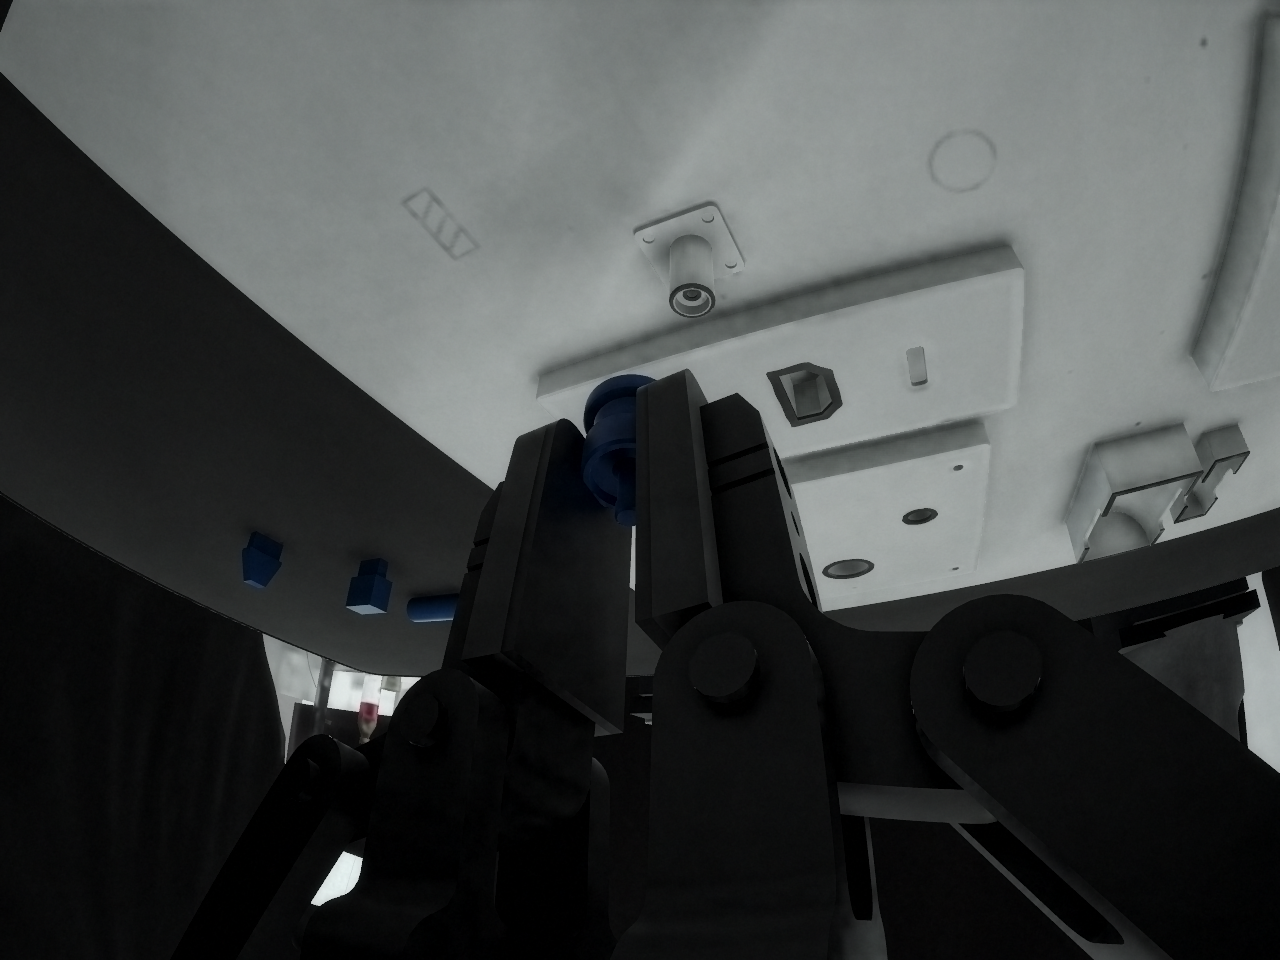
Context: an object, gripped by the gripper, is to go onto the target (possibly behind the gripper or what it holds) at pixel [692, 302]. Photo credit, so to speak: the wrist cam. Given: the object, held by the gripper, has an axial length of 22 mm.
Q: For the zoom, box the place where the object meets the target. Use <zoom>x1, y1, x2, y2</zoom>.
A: <zoom>400, 240, 840, 680</zoom>
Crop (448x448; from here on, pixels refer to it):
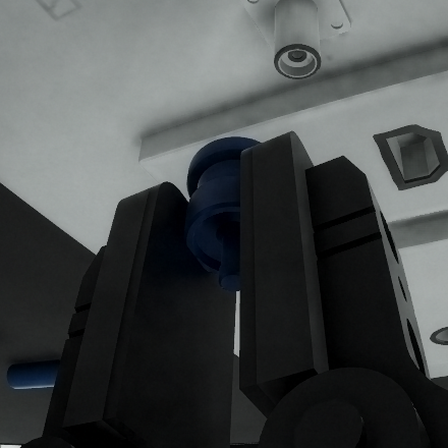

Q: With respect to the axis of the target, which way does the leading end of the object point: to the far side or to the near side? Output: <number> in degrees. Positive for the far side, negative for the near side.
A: +17

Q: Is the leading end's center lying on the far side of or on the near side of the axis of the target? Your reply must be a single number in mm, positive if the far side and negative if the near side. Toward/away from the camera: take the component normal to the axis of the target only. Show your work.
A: Leading end at (236, 175), target at (297, 63)
Gap along the axis ≈ 25.8 mm
Pushed straight on, it lands at (243, 59)
Its miss has a component of 3.4 px to the near side
Scale that way ≈ 4.14 px/mm
Offset = 3.4 / 4.14 = 0.8 mm
Answer: -0.8

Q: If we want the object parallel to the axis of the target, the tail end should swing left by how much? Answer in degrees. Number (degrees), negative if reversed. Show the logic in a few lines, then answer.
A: Leading end at (236, 175)
20 mm back along its center line: (231, 270)
If it were straight, that would be at (229, 296)
The difference has a component of 3.7 px right
At about 7.77 px/mm, that's 3.7 / 7.77 = 0.5 mm
Its tail end leans asin(0.5 / 20) = 1° that way, so its leading end points left
Answer: +1
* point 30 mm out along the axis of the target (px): (300, 202)
